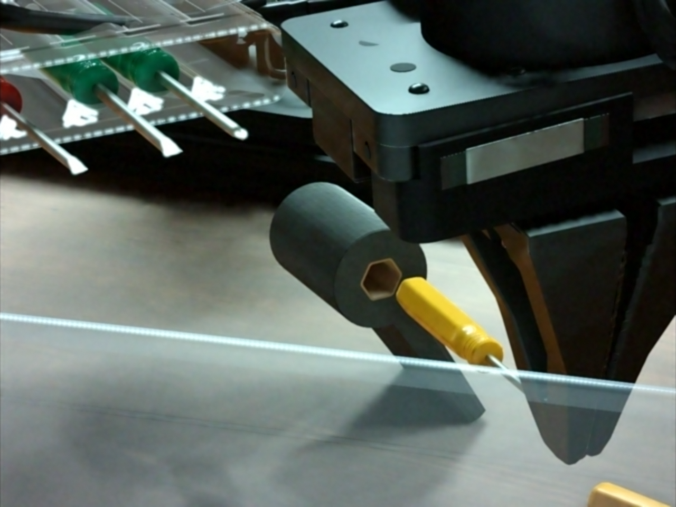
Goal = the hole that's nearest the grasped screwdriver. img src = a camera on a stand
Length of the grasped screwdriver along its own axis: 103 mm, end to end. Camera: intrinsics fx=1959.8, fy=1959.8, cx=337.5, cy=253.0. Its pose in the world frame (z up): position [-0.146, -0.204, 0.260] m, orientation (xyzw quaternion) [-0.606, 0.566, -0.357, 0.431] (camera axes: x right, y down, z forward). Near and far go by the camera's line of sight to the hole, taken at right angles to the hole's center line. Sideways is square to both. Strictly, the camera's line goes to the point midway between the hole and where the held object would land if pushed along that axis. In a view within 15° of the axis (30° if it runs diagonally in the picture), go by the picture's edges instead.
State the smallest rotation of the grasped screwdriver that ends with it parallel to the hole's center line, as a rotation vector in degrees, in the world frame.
[2, -3, 6]
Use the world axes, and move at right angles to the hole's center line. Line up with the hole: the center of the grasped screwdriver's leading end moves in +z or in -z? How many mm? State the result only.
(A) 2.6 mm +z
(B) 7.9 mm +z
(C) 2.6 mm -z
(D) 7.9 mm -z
C
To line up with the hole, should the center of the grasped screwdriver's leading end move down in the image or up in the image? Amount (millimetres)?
down, 2.0 mm
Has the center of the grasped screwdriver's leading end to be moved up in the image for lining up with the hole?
no
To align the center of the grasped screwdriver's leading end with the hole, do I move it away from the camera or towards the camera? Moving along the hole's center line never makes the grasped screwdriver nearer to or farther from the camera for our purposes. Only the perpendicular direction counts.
away
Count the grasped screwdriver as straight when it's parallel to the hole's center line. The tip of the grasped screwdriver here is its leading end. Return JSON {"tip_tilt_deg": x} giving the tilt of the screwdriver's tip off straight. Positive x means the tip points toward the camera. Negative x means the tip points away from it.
{"tip_tilt_deg": -6.2}
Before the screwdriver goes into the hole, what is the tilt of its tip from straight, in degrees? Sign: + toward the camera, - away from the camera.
-6.2°
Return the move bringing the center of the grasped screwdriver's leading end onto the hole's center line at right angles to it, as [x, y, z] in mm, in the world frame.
[-0.1, 0.1, -2.6]
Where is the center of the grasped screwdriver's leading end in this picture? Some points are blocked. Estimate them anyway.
(410, 291)
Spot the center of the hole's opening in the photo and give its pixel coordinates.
(381, 279)
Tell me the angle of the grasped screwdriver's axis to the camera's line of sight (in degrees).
28.2°
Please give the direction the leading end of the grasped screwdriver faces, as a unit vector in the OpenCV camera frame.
[-0.33, -0.29, 0.90]
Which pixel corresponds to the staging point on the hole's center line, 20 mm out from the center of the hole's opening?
(414, 304)
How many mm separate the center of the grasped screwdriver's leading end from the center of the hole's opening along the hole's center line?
17.4 mm
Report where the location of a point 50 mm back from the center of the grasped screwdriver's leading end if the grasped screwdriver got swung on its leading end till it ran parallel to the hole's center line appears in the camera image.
(503, 360)
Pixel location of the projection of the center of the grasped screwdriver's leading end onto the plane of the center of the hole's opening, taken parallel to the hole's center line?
(381, 270)
